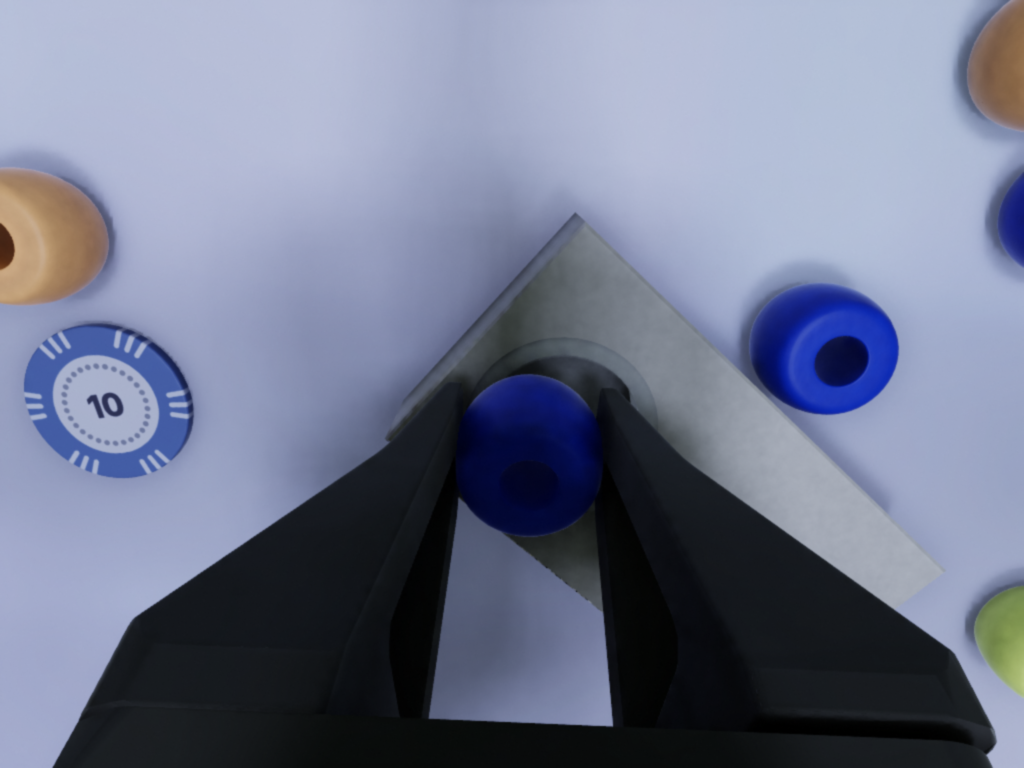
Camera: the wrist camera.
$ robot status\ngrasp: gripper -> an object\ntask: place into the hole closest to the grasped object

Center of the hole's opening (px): [560, 431]
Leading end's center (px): [528, 425]
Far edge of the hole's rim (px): [566, 501]
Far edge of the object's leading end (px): [534, 474]
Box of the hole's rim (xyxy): [481, 355, 640, 501]
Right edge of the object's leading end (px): [589, 420]
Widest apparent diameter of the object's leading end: 121 px
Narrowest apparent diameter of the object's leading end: 103 px
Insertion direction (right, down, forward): [0.01, -0.32, 0.95]
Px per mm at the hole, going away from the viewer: 4.4
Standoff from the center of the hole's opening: 3.0 mm
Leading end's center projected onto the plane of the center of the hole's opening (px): [528, 419]
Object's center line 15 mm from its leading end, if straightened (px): [529, 456]
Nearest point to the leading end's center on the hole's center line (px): [561, 437]
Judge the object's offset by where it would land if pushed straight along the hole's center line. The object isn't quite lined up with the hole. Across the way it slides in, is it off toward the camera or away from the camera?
toward
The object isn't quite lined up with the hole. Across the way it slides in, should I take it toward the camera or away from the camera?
away
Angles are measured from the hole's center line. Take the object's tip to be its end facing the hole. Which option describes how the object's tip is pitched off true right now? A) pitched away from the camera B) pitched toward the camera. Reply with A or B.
B
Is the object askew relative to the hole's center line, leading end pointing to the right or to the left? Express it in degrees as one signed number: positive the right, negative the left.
1
